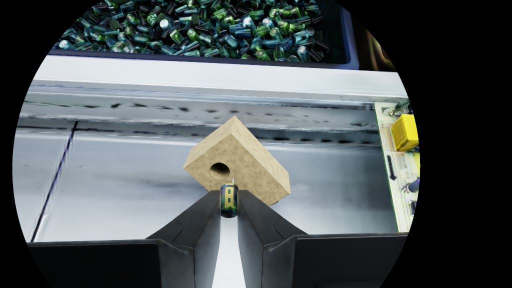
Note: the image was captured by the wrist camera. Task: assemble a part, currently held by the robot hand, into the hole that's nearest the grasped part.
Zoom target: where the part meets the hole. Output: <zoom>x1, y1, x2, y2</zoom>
<zoom>180, 140, 280, 240</zoom>
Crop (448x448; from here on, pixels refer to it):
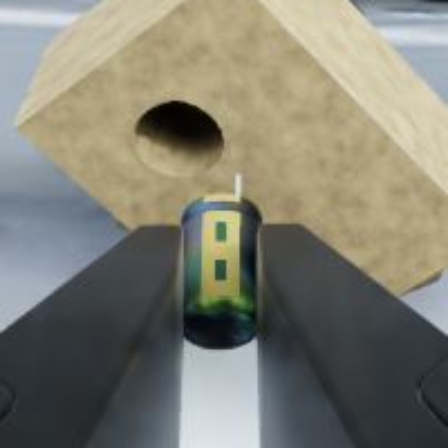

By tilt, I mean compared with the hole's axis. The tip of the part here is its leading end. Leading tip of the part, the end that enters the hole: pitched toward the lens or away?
Toward the lens

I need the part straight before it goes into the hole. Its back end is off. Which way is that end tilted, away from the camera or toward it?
Away from the camera.

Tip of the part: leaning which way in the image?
Left

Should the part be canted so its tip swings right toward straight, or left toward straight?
Right

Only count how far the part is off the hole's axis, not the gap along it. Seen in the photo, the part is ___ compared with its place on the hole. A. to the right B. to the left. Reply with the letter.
A

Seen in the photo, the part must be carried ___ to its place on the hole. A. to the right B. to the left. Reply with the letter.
B
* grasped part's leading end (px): [222, 186]
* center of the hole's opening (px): [178, 139]
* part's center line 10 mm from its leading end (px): [221, 264]
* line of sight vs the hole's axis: 36°

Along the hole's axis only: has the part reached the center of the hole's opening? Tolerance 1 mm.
no
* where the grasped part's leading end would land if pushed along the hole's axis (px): [229, 142]
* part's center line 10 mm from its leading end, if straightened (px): [211, 249]
